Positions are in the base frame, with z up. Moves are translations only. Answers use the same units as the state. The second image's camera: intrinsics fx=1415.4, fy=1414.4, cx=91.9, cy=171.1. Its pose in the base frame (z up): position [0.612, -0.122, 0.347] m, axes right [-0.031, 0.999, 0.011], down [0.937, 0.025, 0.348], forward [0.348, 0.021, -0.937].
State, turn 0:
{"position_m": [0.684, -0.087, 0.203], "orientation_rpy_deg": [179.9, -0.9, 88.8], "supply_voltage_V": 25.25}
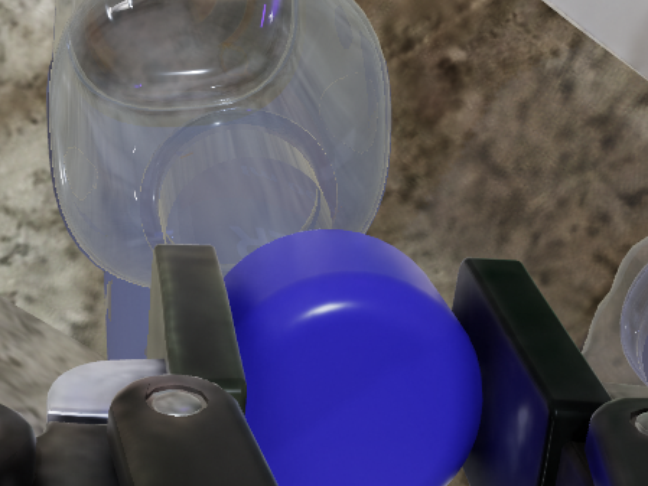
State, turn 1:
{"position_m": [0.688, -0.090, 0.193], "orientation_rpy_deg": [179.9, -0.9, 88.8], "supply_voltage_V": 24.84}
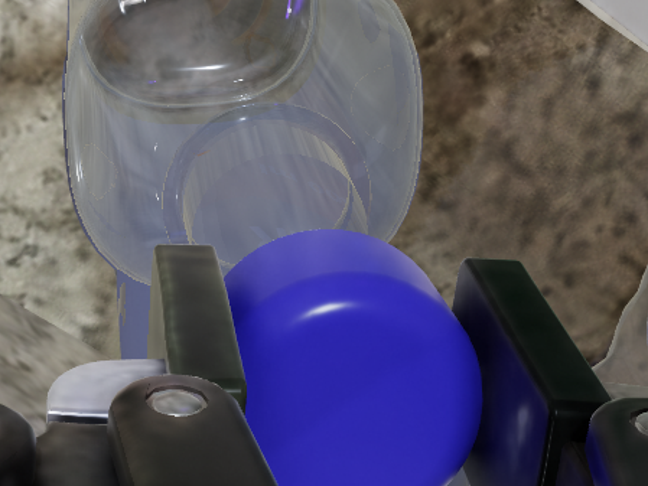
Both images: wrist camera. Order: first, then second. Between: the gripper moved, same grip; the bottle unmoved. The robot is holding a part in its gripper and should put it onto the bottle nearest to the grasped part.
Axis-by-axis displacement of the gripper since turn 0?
[0.004, -0.003, -0.010]

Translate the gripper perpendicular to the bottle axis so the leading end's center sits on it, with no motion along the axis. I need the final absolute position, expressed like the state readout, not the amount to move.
[0.686, -0.091, 0.193]
